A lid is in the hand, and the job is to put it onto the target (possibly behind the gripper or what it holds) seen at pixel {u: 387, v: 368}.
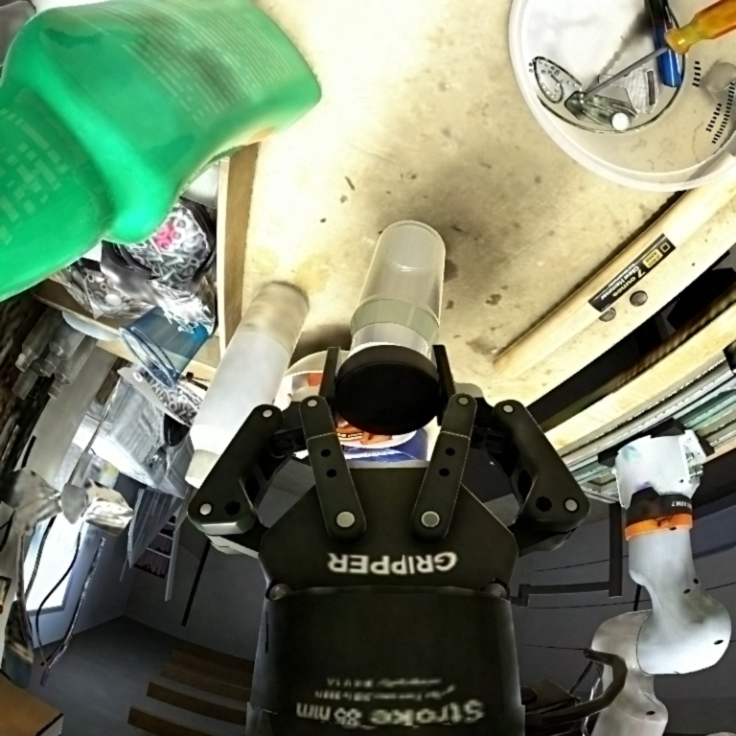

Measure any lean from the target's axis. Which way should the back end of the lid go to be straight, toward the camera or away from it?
Away from the camera, by 13.9°.

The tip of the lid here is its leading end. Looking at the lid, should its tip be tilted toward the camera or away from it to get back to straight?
toward

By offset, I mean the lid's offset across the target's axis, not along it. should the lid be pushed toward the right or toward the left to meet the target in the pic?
toward the left

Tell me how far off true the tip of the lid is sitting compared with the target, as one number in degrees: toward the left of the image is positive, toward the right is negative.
6.7°

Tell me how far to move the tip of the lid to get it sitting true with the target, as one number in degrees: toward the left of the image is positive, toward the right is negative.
-6.7°
